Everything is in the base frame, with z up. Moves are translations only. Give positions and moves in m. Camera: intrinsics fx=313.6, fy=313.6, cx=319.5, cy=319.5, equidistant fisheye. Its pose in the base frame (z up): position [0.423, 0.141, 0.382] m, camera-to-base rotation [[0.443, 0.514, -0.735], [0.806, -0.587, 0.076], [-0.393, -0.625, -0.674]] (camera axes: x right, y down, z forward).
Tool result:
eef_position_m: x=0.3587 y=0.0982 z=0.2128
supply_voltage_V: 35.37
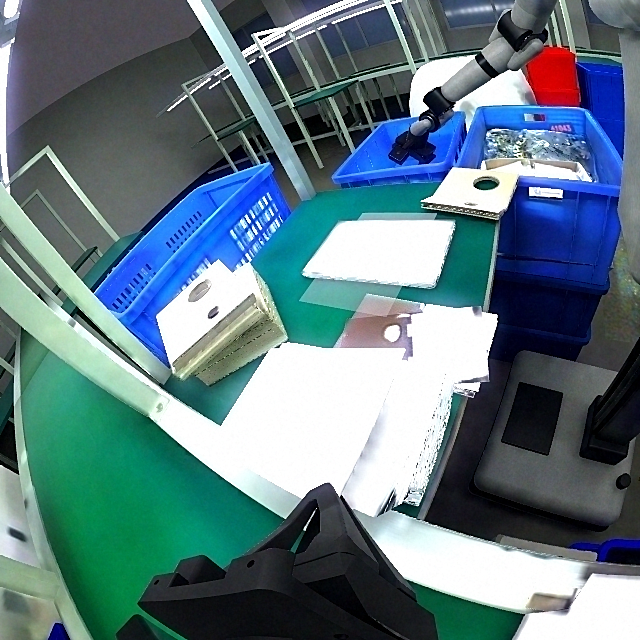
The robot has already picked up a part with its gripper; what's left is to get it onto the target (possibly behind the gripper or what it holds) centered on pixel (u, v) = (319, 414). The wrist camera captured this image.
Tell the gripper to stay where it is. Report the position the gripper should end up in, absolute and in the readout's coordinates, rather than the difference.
x=0.3587 y=0.0982 z=0.2128
